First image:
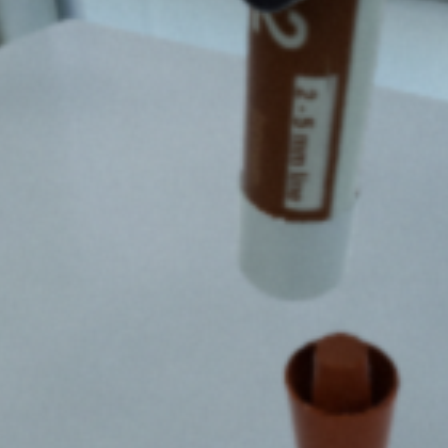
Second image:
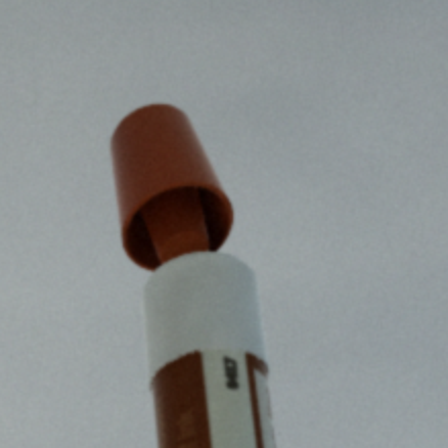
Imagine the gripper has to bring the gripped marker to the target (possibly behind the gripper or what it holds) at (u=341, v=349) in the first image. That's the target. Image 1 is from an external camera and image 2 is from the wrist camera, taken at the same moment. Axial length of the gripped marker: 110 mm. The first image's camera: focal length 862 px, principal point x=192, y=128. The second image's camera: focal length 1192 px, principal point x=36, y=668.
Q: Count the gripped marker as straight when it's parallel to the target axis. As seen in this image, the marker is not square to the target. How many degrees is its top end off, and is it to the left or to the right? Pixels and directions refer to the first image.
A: 5 degrees, to the right

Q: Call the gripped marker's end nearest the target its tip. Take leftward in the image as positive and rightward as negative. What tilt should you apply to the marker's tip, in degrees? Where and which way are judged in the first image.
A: -5°

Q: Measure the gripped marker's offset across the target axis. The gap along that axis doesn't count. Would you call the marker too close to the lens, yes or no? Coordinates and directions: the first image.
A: No

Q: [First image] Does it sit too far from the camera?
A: Yes.

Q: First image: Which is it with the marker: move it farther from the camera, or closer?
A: Move it closer to the camera, 2.5 mm.

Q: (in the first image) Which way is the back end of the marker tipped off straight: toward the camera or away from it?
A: The back end is tipped toward the camera.

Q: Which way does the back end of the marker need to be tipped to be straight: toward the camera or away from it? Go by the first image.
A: The back end needs to be tipped away from the camera.

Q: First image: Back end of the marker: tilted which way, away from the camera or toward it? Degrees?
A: Toward the camera, 10°

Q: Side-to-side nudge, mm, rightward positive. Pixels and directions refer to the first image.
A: 7.5 mm

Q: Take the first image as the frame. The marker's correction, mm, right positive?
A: 7.5 mm

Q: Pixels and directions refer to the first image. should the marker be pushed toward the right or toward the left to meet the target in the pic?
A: toward the right
